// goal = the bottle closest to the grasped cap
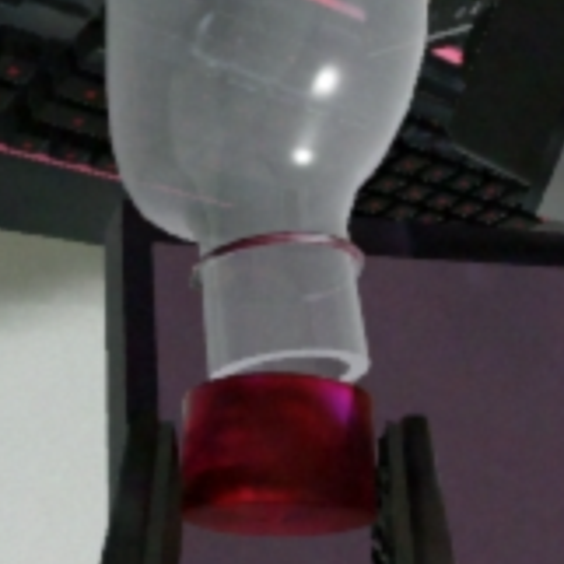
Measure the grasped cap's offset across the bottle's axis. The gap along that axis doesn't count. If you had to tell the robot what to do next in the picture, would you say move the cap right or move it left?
I'd say move it right.
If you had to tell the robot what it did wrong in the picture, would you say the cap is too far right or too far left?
I'd say it's too far left.
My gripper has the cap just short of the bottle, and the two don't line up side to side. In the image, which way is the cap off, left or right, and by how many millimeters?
Left, 2.4 mm
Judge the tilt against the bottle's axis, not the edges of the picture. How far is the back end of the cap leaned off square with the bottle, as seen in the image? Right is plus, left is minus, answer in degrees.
-6°
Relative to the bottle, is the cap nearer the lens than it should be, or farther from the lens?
Farther
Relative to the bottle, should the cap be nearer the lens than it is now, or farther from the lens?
Nearer
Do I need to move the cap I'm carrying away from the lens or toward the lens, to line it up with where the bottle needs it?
I need to move it toward the lens.
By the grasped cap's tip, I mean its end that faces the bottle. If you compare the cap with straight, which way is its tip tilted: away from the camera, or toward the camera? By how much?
Away from the camera, 2 degrees
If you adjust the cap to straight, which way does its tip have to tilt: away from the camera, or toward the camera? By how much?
Toward the camera, 2 degrees
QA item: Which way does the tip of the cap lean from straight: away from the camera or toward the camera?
The tip leans 2° away from the camera.
